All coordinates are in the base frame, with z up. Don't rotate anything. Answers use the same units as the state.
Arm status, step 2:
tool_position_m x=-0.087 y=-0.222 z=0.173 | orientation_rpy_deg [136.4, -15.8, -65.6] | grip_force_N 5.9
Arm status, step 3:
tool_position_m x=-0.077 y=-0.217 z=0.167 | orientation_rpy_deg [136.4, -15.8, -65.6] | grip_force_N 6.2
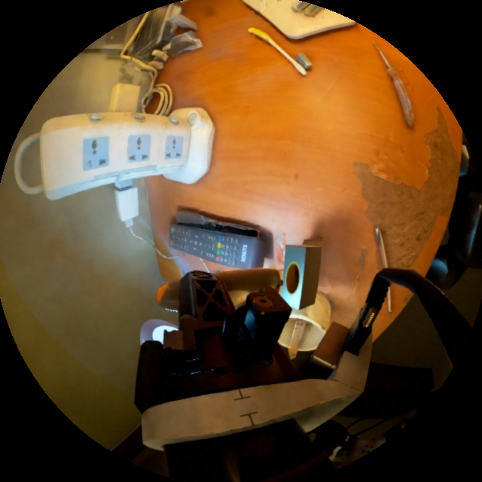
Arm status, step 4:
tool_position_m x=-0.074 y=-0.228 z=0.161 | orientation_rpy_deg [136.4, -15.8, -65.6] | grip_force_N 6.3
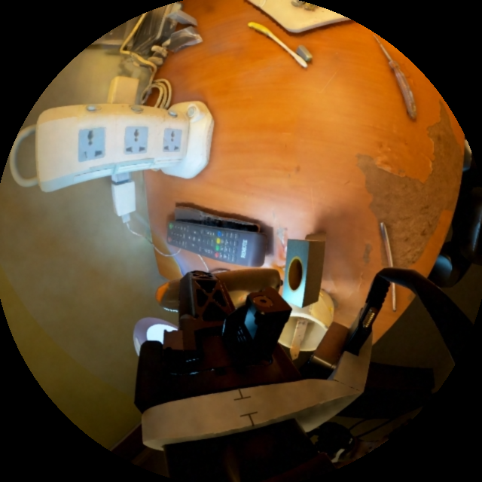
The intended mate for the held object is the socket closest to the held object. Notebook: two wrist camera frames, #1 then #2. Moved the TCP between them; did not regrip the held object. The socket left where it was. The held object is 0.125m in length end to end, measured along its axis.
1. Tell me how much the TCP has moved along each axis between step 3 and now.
x=0.003 y=-0.011 z=-0.006

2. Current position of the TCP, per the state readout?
x=-0.074 y=-0.228 z=0.161
